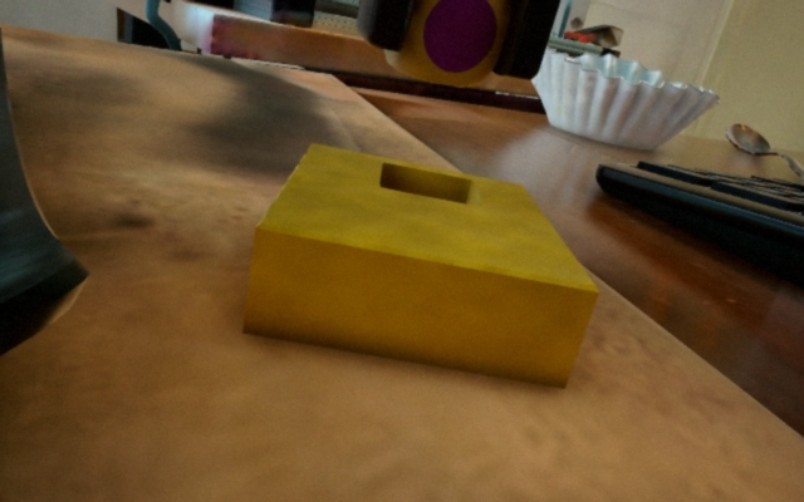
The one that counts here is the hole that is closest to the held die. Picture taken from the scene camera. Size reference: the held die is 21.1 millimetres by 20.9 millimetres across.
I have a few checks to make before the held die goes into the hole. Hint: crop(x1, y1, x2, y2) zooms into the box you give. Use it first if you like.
crop(210, 0, 570, 360)
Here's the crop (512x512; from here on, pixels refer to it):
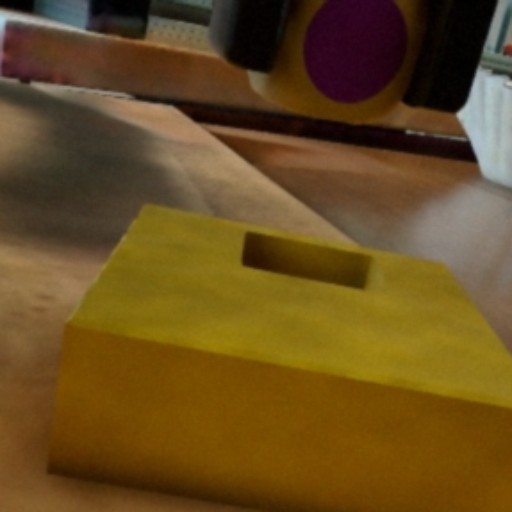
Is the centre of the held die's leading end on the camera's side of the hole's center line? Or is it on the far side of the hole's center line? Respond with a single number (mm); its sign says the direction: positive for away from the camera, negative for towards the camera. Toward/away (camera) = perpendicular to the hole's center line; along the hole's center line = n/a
5.7
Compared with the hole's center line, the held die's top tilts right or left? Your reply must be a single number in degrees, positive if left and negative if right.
-2
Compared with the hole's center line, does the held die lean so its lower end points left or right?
left
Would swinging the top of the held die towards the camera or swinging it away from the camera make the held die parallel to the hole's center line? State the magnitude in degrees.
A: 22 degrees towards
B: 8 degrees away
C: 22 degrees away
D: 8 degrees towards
B
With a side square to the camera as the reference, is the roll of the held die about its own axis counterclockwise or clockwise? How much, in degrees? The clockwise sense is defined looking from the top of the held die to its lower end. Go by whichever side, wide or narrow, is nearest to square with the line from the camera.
counterclockwise, 19 degrees
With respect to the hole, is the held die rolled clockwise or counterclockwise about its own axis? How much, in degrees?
counterclockwise, 15 degrees
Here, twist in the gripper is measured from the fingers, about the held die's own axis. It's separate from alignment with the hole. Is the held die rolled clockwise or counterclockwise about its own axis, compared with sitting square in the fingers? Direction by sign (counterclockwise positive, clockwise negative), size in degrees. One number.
6
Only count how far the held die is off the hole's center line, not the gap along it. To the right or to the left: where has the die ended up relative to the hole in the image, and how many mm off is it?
To the left, 4.8 mm
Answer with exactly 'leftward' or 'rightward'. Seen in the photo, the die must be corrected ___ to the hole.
rightward
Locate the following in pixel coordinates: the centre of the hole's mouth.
(312, 260)
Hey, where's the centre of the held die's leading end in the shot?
(315, 103)
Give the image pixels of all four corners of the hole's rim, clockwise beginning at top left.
(244, 230), (373, 256), (391, 295), (240, 266)
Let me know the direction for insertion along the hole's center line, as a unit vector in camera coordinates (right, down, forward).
[-0.20, 0.91, 0.36]
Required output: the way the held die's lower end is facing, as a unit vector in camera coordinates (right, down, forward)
[-0.23, 0.85, 0.48]
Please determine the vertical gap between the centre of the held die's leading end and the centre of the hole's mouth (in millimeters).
22.6 mm
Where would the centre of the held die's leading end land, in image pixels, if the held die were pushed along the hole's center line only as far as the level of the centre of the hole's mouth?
(285, 245)
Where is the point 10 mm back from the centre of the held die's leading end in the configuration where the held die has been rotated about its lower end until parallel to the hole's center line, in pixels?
(330, 34)
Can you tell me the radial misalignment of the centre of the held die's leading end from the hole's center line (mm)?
7.5 mm
